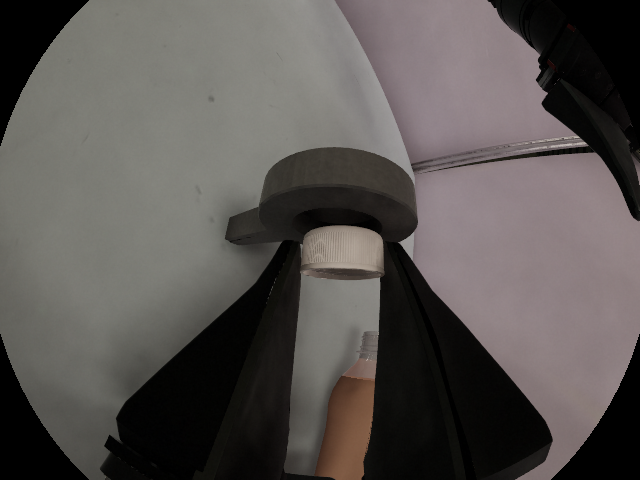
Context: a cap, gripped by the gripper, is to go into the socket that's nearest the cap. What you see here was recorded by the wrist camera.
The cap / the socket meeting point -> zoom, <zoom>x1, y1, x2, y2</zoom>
<zoom>230, 170, 430, 370</zoom>
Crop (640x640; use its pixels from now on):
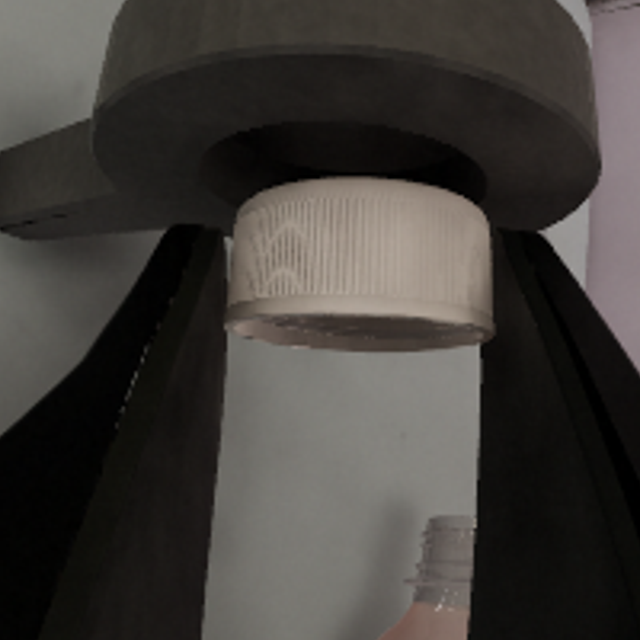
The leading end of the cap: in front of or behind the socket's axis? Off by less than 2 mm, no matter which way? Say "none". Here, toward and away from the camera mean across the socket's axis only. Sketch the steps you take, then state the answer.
Leading end at [362, 216], socket at [342, 186]
Gap along the axis ≈ 1.9 mm
Pushed straight in, it lands at [363, 201]
Its miss has a component of 13.8 px away from the viewer
Scale that way ≈ 3.12 px/mm
Offset = 13.8 / 3.12 = 4.4 mm
Answer: behind
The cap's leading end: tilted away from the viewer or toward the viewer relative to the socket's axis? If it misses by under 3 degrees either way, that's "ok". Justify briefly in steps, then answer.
If it were straight, the cap would be seen about 71° from end-on
It's seen about 73° from end-on
Its tail end leans 73 - 71 = 2° away from the viewer, so its leading end points toward the viewer
Answer: ok
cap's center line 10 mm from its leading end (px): [359, 301]
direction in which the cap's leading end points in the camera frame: [0.06, -0.96, 0.28]
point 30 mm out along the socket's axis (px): [321, 461]
